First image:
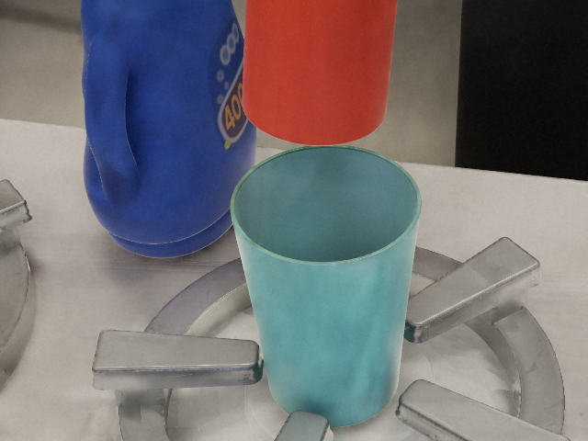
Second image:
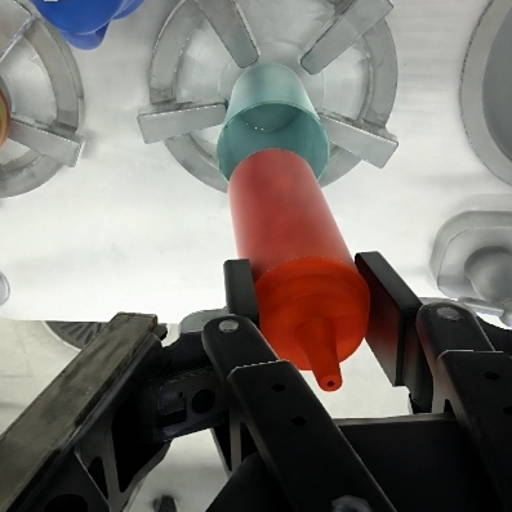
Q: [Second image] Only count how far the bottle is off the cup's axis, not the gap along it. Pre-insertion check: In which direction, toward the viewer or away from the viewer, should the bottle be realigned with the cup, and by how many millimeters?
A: Toward the viewer, 0.7 mm
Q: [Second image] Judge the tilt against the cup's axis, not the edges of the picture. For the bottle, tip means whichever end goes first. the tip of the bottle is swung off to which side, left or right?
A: left
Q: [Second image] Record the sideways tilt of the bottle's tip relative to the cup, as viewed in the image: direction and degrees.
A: Left, 5°
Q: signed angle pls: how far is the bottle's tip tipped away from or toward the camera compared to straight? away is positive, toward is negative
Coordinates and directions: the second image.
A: +5°
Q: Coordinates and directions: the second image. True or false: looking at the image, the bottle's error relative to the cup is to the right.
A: False
